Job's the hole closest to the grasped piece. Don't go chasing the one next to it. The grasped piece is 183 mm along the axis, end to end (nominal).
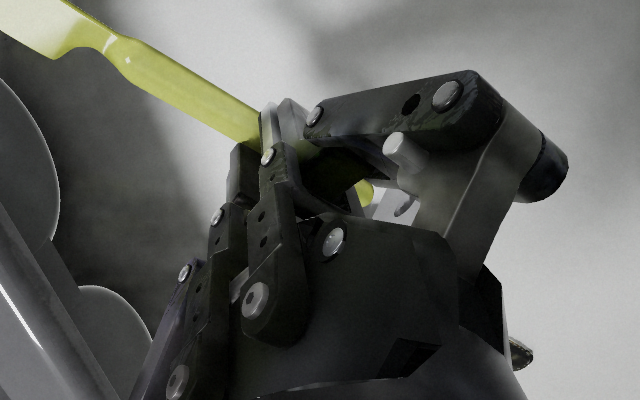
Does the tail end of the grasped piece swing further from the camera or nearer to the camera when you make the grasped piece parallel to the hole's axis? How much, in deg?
further, 4°
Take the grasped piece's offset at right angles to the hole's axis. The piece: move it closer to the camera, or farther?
Closer
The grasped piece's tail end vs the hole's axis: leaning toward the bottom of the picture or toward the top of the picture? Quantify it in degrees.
up, 1°
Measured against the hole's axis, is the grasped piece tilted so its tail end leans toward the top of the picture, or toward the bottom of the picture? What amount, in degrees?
up, 1°
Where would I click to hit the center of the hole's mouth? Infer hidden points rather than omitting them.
(406, 202)
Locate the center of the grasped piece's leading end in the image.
(367, 198)
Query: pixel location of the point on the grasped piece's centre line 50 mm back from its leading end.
(267, 139)
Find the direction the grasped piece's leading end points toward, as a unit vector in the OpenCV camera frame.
[0.77, 0.43, 0.48]
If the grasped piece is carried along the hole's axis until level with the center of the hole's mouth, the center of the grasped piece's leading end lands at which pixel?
(394, 213)
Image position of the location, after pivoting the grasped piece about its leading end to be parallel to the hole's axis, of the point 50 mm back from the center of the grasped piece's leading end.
(262, 140)
